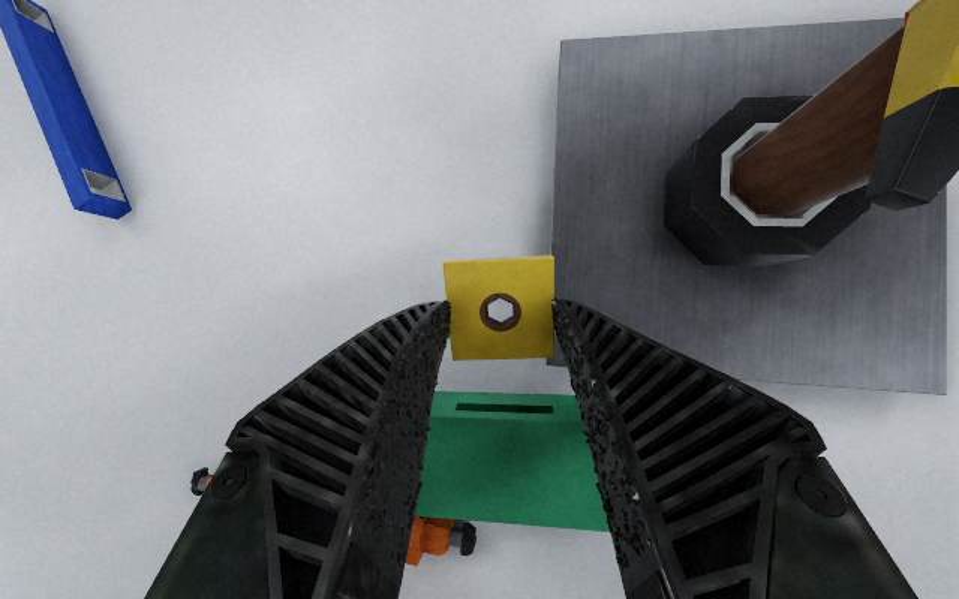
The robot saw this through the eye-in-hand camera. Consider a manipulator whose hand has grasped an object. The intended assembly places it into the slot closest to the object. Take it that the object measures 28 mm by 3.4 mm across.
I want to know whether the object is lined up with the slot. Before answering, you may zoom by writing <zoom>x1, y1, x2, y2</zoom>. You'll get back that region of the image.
<zoom>390, 210, 640, 460</zoom>
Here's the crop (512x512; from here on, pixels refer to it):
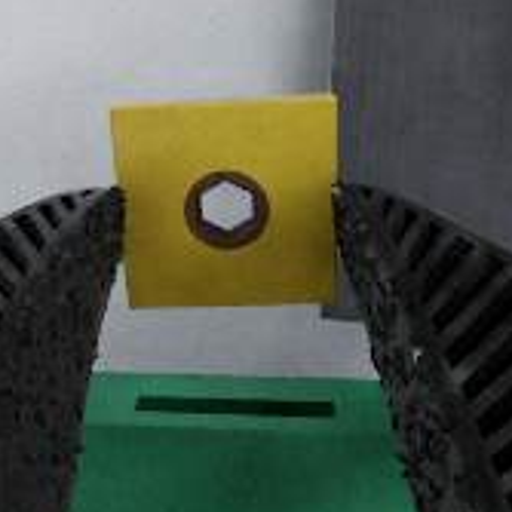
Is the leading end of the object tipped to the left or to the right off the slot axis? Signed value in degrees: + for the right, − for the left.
0
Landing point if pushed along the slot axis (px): (235, 407)
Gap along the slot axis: 16.6 mm
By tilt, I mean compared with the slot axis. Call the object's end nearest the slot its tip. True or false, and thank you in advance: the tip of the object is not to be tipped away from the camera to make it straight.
True
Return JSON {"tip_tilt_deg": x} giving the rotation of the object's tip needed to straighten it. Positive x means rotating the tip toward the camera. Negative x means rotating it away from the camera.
{"tip_tilt_deg": 3}
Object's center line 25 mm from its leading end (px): (222, 124)
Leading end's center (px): (231, 301)
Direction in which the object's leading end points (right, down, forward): [0.06, 0.94, 0.33]
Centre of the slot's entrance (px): (234, 406)
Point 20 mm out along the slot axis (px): (228, 278)
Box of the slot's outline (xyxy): [133, 395, 336, 418]
